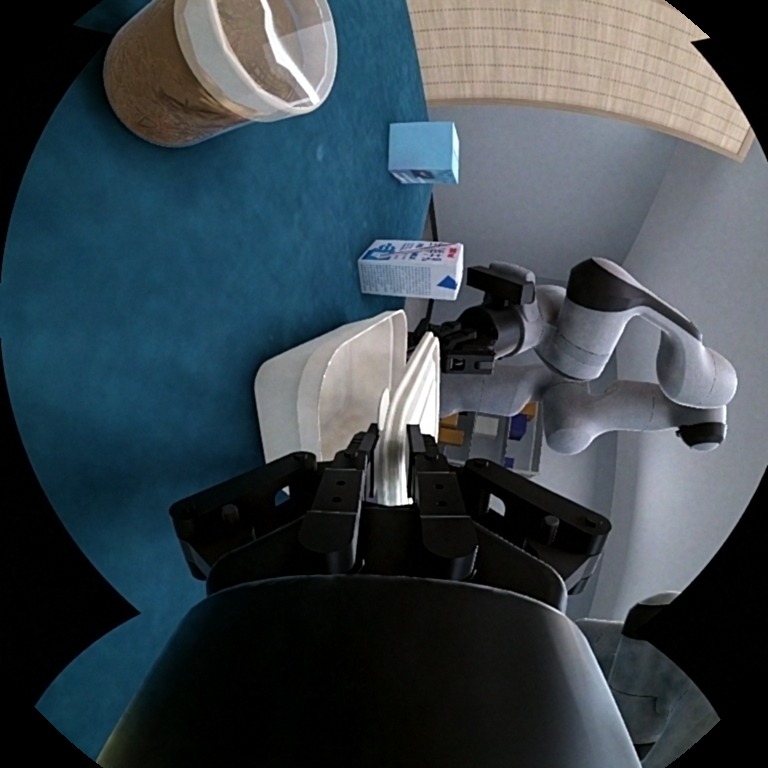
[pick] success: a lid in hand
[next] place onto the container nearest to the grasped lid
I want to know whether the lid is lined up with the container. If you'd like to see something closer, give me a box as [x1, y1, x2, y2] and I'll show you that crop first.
[110, 240, 520, 650]
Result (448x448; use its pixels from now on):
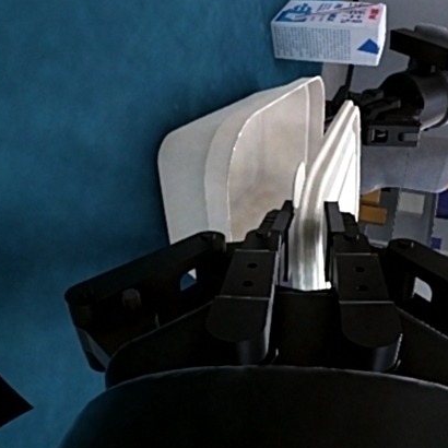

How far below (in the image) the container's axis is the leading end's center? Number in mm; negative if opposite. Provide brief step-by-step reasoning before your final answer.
Leading end at [332, 214], container at [290, 180]
Gap along the axis ≈ 35.6 mm
Pushed straight on, it lands at [282, 205]
Its miss has a component of 26.2 px toward the bottom of the picture
Scale that way ≈ 1.4 px/mm
Offset = 26.2 / 1.4 = 18.7 mm
=> 18.7
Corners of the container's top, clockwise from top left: [222, 130], [326, 70], [318, 200], [239, 336]
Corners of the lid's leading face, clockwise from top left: [350, 89], [349, 227], [300, 388], [285, 180]
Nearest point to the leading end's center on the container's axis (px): [338, 188]
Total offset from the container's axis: 20.1 mm
